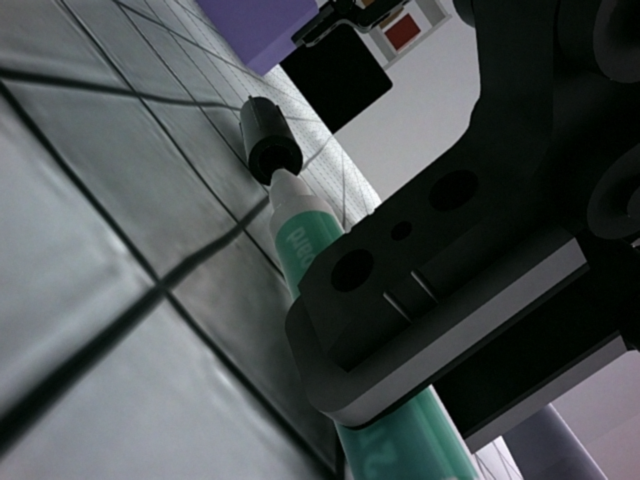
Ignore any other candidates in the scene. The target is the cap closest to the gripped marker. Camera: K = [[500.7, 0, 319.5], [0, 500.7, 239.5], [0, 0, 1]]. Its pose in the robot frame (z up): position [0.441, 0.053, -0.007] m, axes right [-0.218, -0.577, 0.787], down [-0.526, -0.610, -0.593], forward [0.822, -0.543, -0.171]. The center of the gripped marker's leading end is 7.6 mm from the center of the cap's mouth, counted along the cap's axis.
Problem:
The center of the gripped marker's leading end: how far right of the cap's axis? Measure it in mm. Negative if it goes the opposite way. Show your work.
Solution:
Leading end at (278, 171), cap at (276, 162)
Gap along the axis ≈ 7.6 mm
Pushed straight in, it lands at (274, 160)
Its miss has a component of 1.1 px left
Scale that way ≈ 3.51 px/mm
Offset = 1.1 / 3.51 = 0.3 mm
=> -0.3

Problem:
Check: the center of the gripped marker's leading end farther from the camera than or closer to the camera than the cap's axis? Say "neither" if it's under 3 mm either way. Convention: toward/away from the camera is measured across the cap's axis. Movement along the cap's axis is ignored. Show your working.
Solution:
Leading end at (278, 171), cap at (276, 162)
Gap along the axis ≈ 7.6 mm
Pushed straight in, it lands at (274, 160)
Its miss has a component of 2.2 px closer to the camera
Scale that way ≈ 3.24 px/mm
Offset = 2.2 / 3.24 = 0.7 mm
=> neither

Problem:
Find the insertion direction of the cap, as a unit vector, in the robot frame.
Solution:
[1.00, 0.00, 0.00]

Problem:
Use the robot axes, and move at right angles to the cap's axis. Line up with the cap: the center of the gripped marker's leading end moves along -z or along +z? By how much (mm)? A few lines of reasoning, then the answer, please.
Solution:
Move right ≈ 0.3 mm, along [0.00, -0.35, 0.94]
Move farther from the camera ≈ 0.7 mm, along [0.00, -0.94, -0.35]
z: 0.3 × 0.94 + 0.7 × -0.35 = 0.0 mm
=> 0.0 mm

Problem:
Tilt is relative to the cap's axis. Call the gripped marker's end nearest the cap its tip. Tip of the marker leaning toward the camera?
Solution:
Yes

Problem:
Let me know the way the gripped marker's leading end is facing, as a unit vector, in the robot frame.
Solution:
[1.00, 0.06, -0.02]

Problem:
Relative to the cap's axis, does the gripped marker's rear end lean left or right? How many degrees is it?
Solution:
2° right

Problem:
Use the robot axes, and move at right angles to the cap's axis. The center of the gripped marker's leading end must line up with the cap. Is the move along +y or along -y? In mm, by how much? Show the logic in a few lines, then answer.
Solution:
Move right ≈ 0.3 mm, along [0.00, -0.35, 0.94]
Move farther from the camera ≈ 0.7 mm, along [0.00, -0.94, -0.35]
y: 0.3 × -0.35 + 0.7 × -0.94 = -0.8 mm
=> 0.8 mm -y

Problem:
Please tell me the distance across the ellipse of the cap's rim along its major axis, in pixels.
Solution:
36

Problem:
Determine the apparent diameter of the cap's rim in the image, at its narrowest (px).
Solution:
33

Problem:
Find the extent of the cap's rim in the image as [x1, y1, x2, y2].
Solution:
[258, 145, 293, 178]

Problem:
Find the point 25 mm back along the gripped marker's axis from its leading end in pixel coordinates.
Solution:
(299, 218)

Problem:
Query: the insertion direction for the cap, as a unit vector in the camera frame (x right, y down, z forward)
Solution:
[-0.22, -0.53, 0.82]

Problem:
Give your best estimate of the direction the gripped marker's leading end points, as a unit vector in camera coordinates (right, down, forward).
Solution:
[-0.26, -0.55, 0.79]

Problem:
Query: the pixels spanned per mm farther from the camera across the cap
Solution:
3.2

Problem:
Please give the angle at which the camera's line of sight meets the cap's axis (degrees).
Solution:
25

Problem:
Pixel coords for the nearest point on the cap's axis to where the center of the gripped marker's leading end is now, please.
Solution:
(280, 173)
